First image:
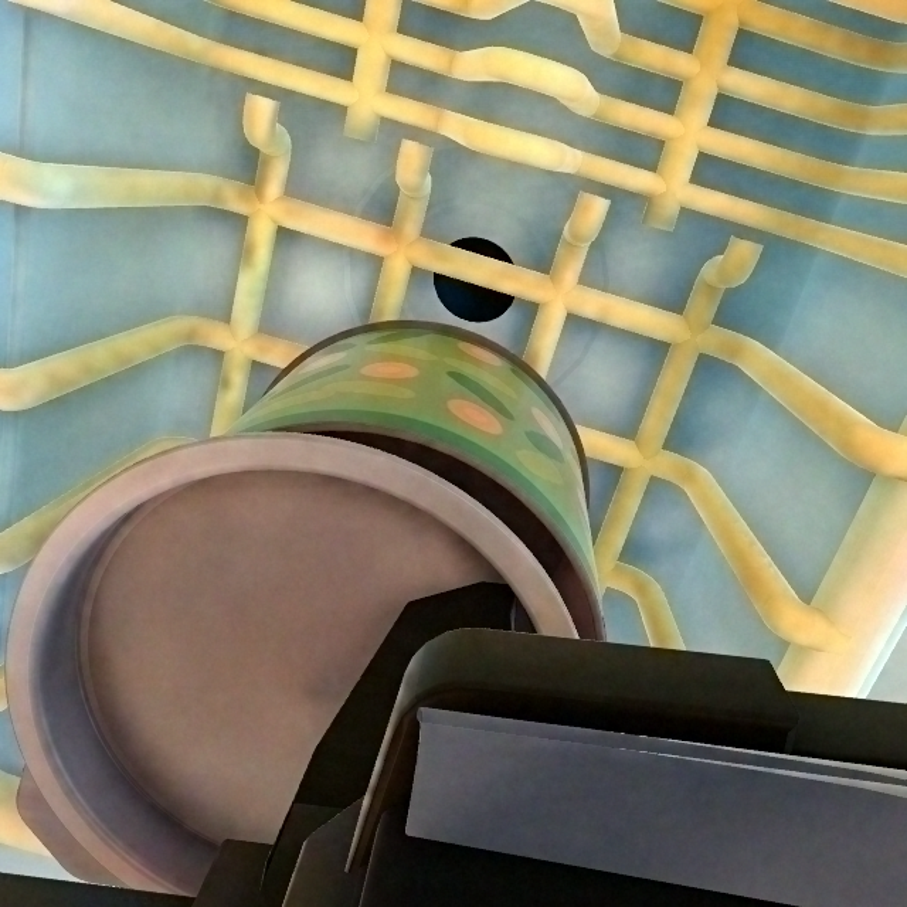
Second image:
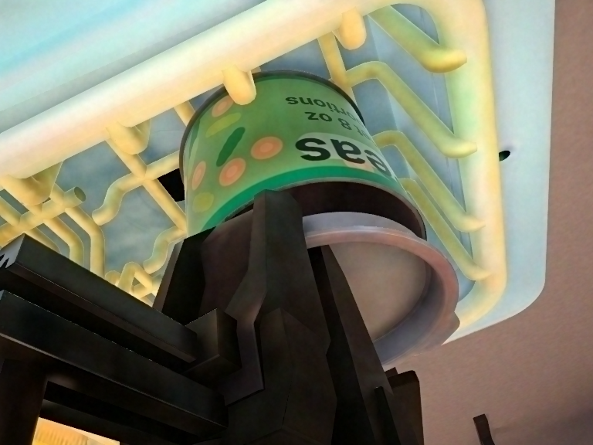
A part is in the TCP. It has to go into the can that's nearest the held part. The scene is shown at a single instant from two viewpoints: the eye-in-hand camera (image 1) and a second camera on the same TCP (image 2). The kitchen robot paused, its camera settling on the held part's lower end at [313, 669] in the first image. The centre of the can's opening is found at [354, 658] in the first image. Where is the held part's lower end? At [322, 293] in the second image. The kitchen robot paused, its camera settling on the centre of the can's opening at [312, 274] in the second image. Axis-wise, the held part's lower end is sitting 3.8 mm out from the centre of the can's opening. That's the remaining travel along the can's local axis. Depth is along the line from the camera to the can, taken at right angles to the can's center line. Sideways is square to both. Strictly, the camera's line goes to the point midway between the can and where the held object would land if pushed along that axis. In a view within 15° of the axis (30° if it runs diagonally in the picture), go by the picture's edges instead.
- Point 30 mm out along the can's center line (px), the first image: [287, 844]
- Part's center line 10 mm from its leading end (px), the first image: [292, 717]
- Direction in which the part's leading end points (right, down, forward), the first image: [0.07, -0.29, 0.96]
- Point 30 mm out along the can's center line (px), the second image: [344, 376]
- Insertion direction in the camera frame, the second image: [-0.21, -0.66, 0.72]
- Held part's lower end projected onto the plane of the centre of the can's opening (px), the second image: [319, 282]
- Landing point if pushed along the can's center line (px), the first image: [321, 652]
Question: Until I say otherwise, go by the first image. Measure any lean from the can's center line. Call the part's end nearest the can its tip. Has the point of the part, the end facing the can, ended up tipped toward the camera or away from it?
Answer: Away from it
